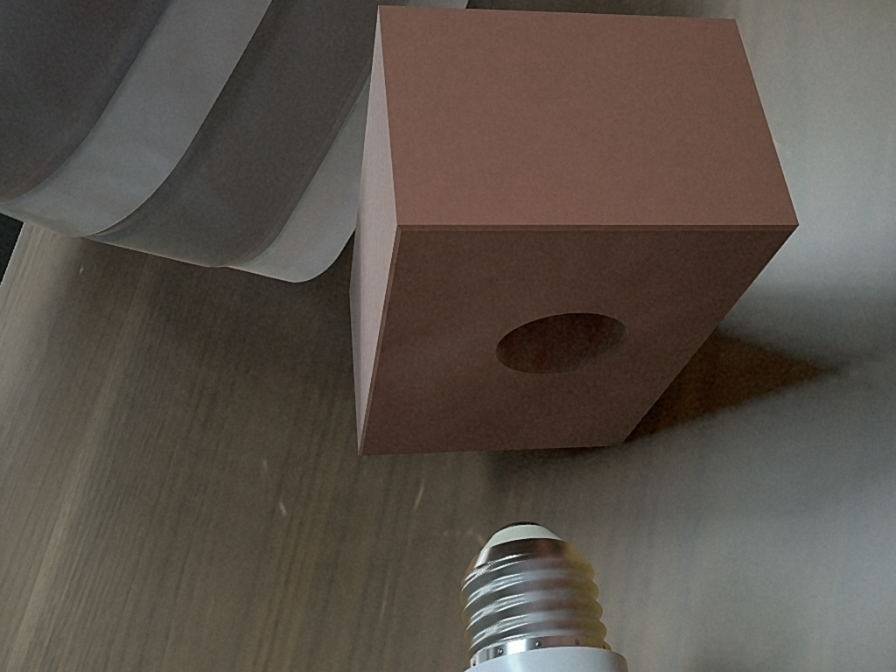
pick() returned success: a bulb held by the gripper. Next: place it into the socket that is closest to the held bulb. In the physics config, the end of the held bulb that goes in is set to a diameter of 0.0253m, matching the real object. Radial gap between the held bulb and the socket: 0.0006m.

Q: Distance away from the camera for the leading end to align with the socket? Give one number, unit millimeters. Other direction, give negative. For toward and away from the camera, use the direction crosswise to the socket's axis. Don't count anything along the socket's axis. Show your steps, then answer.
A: Leading end at x=519, y=527, socket at x=561, y=345
Gap along the axis ≈ 33.6 mm
Pushed straight in, it lands at x=498, y=368
Its miss has a component of 14.3 px farther from the camera
Scale that way ≈ 2.1 px/mm
Offset = 14.3 / 2.1 = 6.8 mm
Answer: -6.8

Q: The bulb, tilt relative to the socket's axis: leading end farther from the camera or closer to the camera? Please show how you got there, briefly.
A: Leading end at x=519, y=527
20 mm back along its center line: x=534, y=631
If it were straight, that would be at x=533, y=635
The difference has a component of 2.8 px closer to the camera
At about 0.99 px/mm, that's 2.8 / 0.99 = 2.8 mm
Its back end leans asin(2.8 / 20) = 8° that way, so its leading end points farther from the camera
Answer: farther

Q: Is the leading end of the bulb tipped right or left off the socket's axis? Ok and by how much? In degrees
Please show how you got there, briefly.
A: Leading end at x=519, y=527
20 mm back along its center line: x=534, y=631
If it were straight, that would be at x=533, y=635
The difference has a component of 2.4 px right
At about 5.57 px/mm, that's 2.4 / 5.57 = 0.4 mm
Its back end leans asin(0.4 / 20) = 1° that way, so its leading end points left
Answer: 1° left

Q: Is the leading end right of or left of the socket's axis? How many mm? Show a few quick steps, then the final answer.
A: Leading end at x=519, y=527, socket at x=561, y=345
Gap along the axis ≈ 33.6 mm
Pushed straight in, it lands at x=498, y=368
Its miss has a component of 66.3 px left
Scale that way ≈ 4.96 px/mm
Offset = 66.3 / 4.96 = 13.4 mm
Answer: 13.4 mm left
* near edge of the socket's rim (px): x=559, y=314
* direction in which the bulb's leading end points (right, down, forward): [-0.10, -0.81, 0.58]
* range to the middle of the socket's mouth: 19.4 cm
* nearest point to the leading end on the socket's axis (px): x=588, y=508
